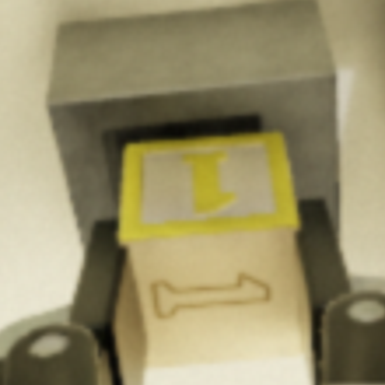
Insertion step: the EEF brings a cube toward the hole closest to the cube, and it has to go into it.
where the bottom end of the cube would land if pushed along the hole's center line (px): (208, 191)
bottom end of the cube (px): (209, 200)
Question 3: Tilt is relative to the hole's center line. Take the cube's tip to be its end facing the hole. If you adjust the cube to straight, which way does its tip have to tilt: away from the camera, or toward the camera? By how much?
Toward the camera, 4 degrees
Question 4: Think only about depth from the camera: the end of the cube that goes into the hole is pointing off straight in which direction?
Away from the camera
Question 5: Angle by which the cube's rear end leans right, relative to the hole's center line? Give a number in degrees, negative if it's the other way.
-1
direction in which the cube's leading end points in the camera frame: [-0.08, -0.55, 0.83]
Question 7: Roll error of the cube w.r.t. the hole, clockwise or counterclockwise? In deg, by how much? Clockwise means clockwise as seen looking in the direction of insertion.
clockwise, 2 deg
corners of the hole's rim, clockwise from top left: (99, 130), (263, 112), (273, 235), (125, 252)
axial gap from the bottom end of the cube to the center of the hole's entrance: 3 mm
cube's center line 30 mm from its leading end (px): (213, 302)
